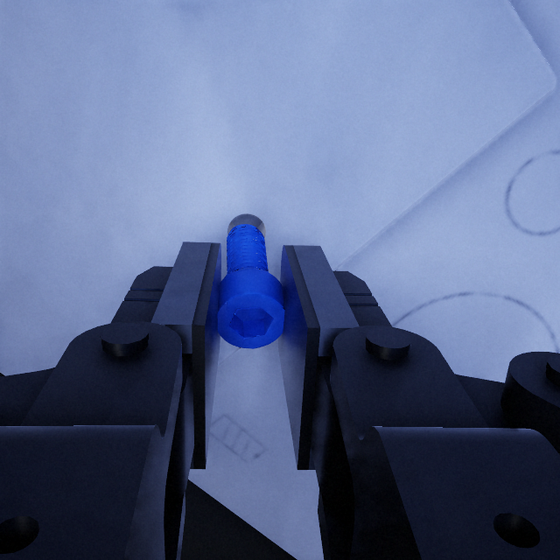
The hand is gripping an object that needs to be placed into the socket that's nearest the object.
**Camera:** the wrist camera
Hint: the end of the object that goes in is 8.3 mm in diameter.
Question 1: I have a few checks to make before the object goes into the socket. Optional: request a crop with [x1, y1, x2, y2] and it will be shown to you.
[150, 170, 310, 330]
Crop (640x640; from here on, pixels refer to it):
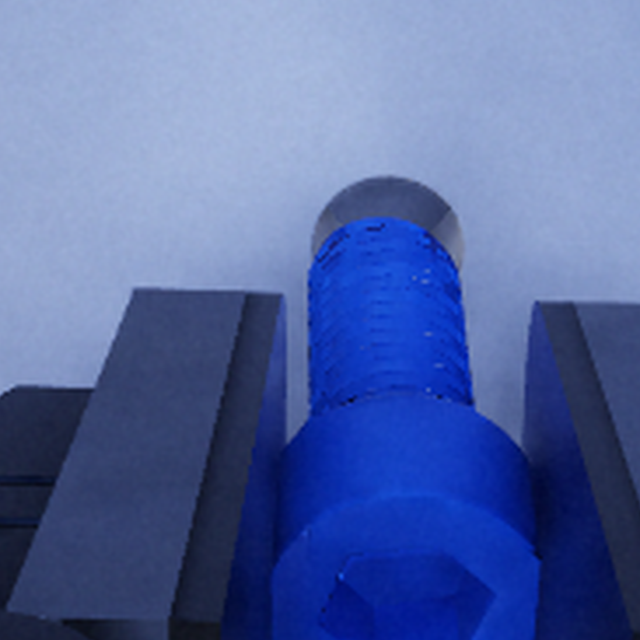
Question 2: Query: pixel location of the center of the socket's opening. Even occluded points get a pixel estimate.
(388, 250)
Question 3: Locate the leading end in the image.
(384, 281)
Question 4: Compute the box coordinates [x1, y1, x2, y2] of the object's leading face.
[308, 215, 459, 344]
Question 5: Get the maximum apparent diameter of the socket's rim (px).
149 px
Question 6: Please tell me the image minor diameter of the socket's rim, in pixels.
140 px
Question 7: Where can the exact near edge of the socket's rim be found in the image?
(389, 178)
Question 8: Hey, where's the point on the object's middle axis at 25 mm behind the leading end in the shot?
(405, 562)
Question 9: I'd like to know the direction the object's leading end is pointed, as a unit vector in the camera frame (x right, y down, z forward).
[-0.09, -0.58, 0.81]
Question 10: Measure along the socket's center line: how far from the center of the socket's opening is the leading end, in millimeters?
11.1 mm
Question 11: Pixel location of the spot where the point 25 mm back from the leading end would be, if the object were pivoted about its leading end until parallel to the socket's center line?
(380, 475)
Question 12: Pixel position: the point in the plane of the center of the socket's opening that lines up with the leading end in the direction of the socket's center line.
(385, 217)
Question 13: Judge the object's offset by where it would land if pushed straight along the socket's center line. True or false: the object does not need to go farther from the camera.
False
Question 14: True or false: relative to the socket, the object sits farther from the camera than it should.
False
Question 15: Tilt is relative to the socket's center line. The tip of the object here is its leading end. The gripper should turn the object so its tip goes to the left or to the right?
So the tip goes to the right.
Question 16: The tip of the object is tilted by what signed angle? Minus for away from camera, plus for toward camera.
+11°
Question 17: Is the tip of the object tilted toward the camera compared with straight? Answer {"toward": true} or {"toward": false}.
{"toward": true}
